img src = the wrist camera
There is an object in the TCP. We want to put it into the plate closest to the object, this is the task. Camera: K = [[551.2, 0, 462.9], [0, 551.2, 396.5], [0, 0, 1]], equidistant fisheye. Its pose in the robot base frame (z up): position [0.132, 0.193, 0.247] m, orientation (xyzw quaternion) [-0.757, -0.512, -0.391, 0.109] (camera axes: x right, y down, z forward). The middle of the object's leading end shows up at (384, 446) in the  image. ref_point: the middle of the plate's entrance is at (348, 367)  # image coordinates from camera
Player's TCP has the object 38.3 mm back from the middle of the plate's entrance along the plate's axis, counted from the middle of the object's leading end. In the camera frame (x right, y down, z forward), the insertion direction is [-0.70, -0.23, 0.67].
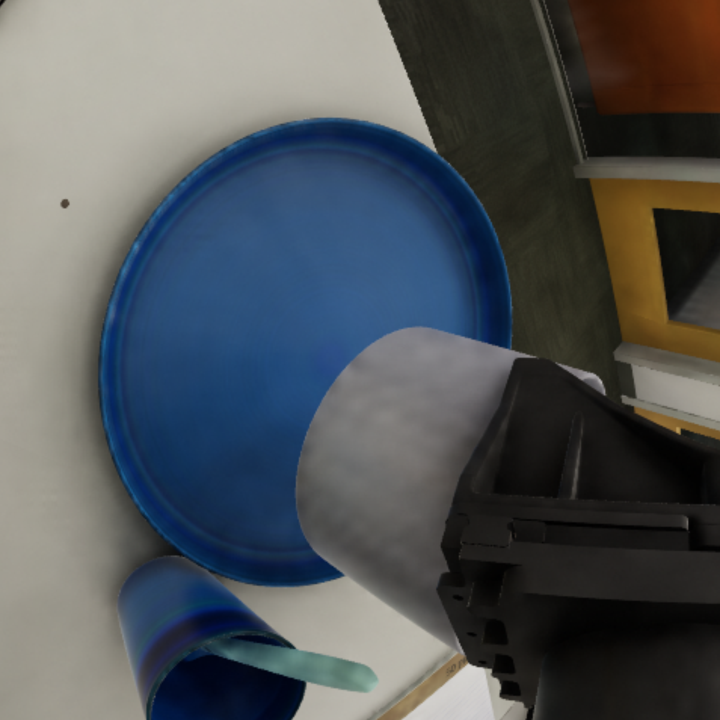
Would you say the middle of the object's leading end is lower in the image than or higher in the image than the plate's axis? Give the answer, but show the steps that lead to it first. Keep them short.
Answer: Leading end at (384, 446), plate at (348, 367)
Gap along the axis ≈ 38.3 mm
Pushed straight in, it lands at (338, 423)
Its miss has a component of 55.5 px toward the bottom of the picture
Scale that way ≈ 2.0 px/mm
Offset = 55.5 / 2.0 = 27.8 mm
Answer: lower

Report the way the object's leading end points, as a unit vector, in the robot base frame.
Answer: [-0.20, -0.16, -0.97]

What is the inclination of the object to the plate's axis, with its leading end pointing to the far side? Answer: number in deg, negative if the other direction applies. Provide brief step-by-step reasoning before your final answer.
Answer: If it were straight, the object would be seen about 42° from end-on
It's seen about 57° from end-on
Its tail end leans 57 - 42 = 15° to the far side, so its leading end points to the near side
Answer: -15

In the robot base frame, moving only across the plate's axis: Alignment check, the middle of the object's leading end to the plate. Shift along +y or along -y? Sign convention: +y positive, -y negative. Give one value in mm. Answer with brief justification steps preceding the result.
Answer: Move toward the bottom of the picture ≈ -27.8 mm, along [0.69, -0.73, 0.00]
Move to the far side ≈ -8.1 mm, along [0.73, 0.69, 0.00]
y: -27.8 × -0.73 + -8.1 × 0.69 = 14.7 mm
Answer: 14.7

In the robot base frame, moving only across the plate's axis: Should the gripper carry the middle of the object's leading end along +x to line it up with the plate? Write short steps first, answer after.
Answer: Move toward the bottom of the picture ≈ -27.8 mm, along [0.69, -0.73, 0.00]
Move to the far side ≈ -8.1 mm, along [0.73, 0.69, 0.00]
x: -27.8 × 0.69 + -8.1 × 0.73 = -25.1 mm
Answer: no

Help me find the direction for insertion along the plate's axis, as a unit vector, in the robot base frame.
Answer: [0.00, 0.00, -1.00]
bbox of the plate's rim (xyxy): [105, 124, 507, 582]
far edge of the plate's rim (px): (486, 433)
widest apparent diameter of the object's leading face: 240 px
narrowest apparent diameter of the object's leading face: 134 px
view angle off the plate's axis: 36°
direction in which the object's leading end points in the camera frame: [-0.83, -0.32, 0.46]
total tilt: 15°
